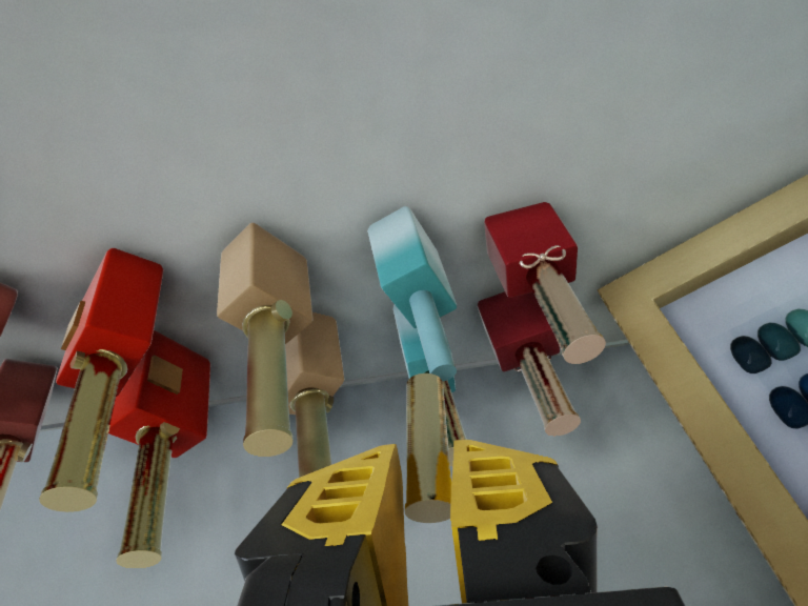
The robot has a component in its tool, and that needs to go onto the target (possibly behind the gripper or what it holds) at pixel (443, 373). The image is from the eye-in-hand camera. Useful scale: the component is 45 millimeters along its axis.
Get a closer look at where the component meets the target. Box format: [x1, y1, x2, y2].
[330, 340, 470, 480]
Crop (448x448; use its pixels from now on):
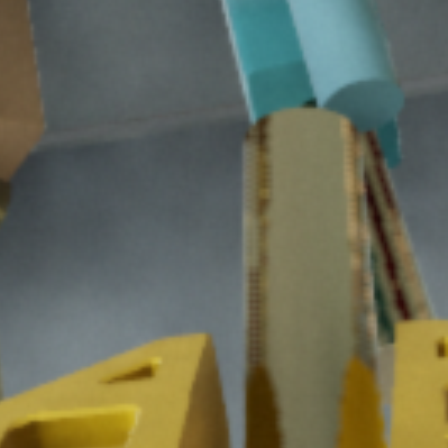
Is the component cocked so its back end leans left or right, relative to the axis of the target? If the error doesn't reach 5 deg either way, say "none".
left
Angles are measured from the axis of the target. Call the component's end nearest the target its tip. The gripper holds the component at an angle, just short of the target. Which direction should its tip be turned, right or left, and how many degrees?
Left, 10.0 degrees
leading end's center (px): [302, 143]
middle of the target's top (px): [362, 106]
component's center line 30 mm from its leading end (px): [313, 399]
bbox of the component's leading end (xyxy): [243, 106, 360, 177]
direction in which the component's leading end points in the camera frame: [-0.01, -0.71, 0.71]
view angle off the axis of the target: 54.0 deg
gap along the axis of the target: 3.1 mm
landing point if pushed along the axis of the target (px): [295, 119]
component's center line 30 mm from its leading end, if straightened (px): [369, 394]
